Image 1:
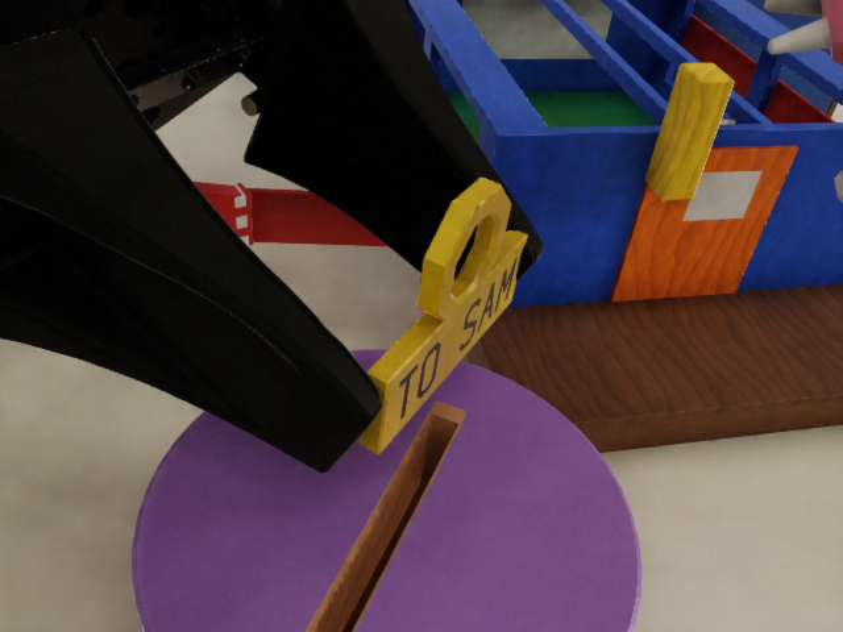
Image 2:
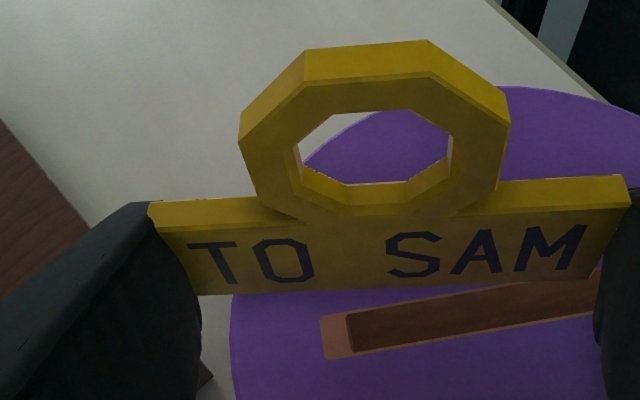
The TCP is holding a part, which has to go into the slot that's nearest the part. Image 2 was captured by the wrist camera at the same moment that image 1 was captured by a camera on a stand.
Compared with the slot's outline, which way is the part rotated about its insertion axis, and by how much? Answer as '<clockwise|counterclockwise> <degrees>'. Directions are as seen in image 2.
clockwise 8
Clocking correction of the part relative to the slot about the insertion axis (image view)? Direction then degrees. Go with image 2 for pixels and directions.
CCW 8 deg
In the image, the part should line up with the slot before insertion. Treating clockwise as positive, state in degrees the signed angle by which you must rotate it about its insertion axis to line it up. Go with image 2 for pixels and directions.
-8°
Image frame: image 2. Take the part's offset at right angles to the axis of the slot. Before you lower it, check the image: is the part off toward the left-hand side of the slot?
Yes
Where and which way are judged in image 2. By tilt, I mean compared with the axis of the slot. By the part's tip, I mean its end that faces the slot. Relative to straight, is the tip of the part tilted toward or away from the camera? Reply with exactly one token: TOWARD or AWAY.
TOWARD
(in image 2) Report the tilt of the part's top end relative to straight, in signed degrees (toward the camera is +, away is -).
-2°
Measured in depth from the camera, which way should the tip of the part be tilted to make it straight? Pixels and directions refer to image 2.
Away from the camera
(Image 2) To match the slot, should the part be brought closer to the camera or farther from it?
Farther
